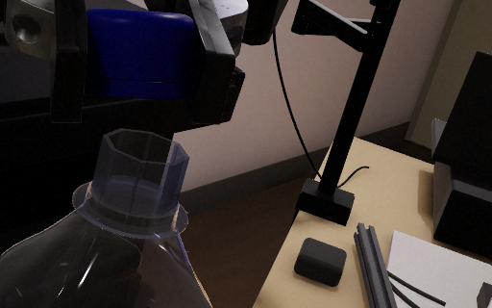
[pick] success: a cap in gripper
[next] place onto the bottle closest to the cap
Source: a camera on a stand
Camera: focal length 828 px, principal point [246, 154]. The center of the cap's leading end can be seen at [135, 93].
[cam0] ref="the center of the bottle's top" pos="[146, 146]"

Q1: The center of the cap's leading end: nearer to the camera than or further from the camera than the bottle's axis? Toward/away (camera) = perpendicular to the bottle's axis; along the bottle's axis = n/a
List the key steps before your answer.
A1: Bottom at [135, 93], bottle at [146, 146]
Gap along the axis ≈ 16.0 mm
Pushed straight on, it lands at [121, 150]
Its miss has a component of 10.0 px nearer to the camera
Scale that way ≈ 1.37 px/mm
Offset = 10.0 / 1.37 = 7.3 mm
Final answer: nearer
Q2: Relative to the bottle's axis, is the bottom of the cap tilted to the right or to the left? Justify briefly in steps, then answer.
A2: Bottom at [135, 93]
20 mm back along its center line: [139, 13]
If it were straight, that would be at [153, 17]
The difference has a component of 15.5 px to the left
At about 4.07 px/mm, that's 15.5 / 4.07 = 3.8 mm
Its top leans asin(3.8 / 20) = 11° that way, so its bottom points to the right
Final answer: right
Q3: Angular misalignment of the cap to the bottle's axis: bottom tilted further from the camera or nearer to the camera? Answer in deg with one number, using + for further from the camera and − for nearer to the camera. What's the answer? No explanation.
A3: -12
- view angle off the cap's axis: 85°
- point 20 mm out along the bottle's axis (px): [164, 76]
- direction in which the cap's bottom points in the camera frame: [-0.07, 0.99, 0.15]
